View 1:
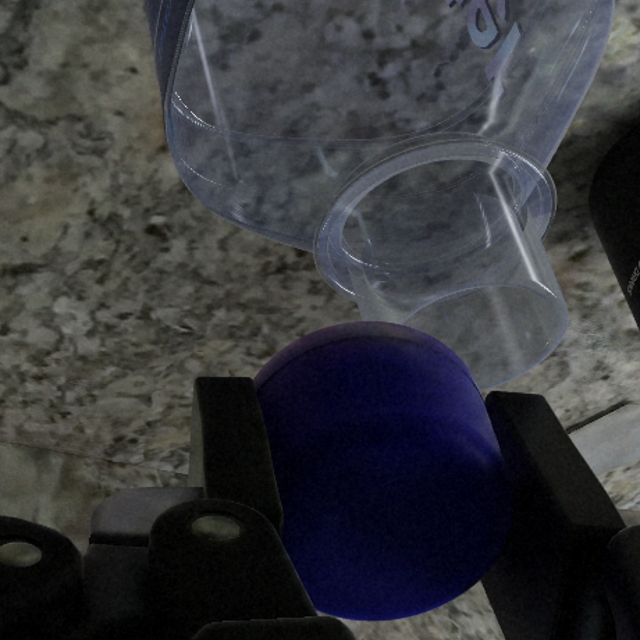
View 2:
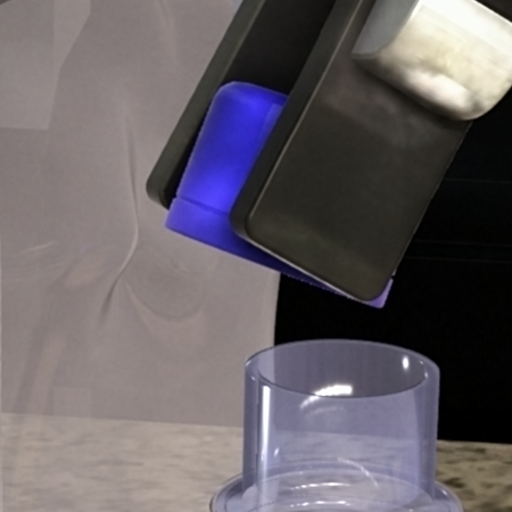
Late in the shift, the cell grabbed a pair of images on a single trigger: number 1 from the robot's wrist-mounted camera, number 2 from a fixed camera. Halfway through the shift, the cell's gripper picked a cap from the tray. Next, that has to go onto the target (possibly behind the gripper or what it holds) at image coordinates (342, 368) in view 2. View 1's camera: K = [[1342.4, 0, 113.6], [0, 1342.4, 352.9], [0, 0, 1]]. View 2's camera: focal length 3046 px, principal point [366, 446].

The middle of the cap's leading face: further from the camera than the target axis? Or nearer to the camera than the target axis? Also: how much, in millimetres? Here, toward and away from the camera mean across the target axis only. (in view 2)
further, 13.6 mm

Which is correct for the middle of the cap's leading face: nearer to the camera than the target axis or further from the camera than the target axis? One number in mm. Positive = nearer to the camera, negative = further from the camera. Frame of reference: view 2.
-13.6

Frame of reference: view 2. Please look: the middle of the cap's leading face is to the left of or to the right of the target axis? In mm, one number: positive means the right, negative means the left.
-9.5

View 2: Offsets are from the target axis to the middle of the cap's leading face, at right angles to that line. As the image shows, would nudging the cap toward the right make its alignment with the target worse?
No

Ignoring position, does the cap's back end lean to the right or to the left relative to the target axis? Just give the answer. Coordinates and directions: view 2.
right

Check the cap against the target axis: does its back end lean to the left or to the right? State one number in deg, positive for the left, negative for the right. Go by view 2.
-19

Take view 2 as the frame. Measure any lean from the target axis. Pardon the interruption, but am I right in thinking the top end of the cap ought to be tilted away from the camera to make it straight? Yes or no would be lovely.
No
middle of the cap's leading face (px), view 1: [359, 427]
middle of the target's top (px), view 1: [470, 340]
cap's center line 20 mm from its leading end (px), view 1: [381, 522]
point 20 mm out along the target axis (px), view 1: [515, 471]
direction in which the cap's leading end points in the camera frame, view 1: [0.03, -0.49, 0.87]
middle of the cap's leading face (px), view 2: [272, 268]
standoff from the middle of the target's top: 9.1 mm
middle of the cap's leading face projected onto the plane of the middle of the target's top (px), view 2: [271, 333]
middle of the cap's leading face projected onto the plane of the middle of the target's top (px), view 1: [343, 369]
